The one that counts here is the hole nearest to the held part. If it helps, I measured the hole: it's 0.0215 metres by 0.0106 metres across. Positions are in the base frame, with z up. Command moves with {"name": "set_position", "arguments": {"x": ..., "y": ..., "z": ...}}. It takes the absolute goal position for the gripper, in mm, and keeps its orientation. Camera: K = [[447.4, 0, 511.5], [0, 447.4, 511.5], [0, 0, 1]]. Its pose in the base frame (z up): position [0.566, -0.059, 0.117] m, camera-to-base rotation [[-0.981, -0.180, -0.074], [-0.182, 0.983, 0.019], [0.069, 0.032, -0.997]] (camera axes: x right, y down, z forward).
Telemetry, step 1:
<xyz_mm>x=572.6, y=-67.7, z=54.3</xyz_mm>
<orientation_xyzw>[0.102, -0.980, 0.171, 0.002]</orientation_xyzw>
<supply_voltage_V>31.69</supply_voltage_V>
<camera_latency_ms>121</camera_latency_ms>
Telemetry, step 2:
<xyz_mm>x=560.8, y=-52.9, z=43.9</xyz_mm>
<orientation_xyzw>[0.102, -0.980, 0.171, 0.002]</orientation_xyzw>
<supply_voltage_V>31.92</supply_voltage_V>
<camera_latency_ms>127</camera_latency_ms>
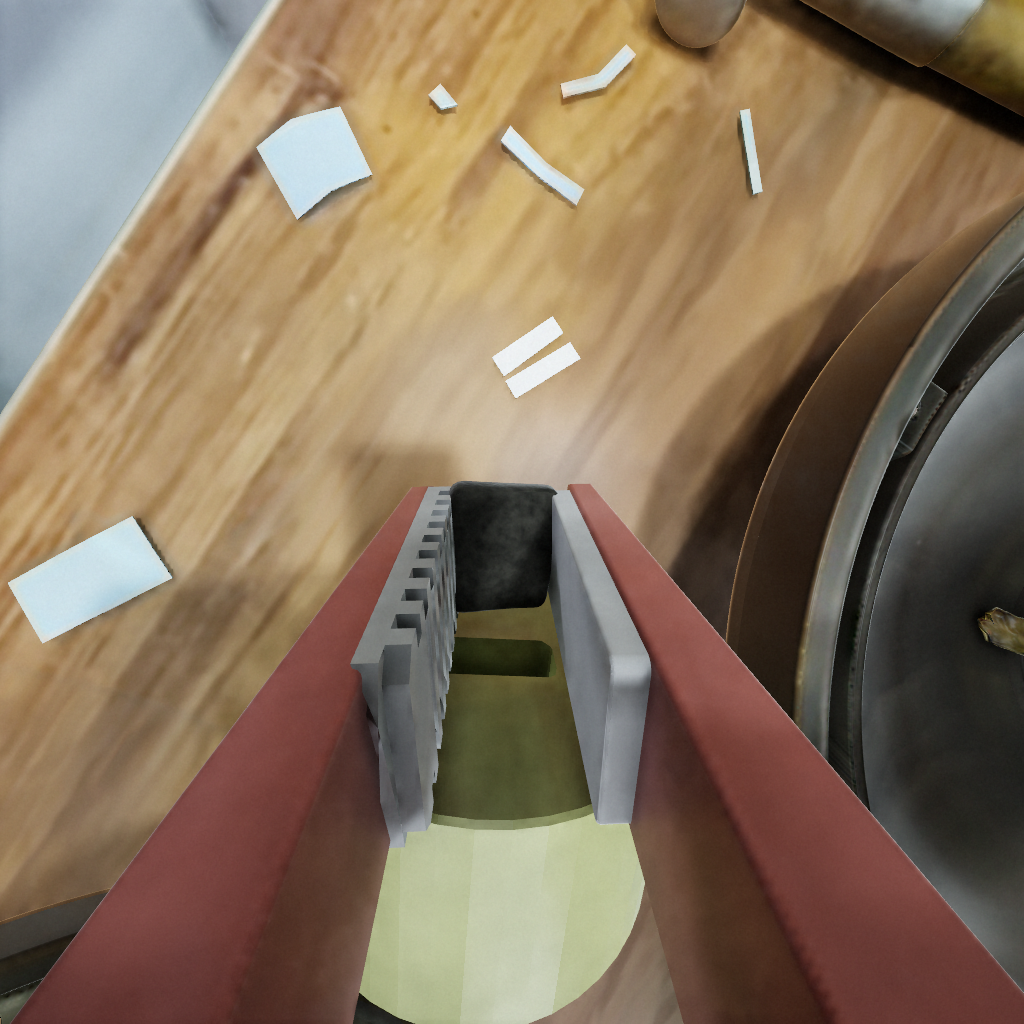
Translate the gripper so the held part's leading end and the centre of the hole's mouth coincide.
{"name": "set_position", "arguments": {"x": 560.5, "y": -44.5, "z": 43.5}}
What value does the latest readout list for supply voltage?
31.92 V
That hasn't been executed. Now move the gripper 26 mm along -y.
{"name": "set_position", "arguments": {"x": 560.8, "y": -78.9, "z": 43.9}}
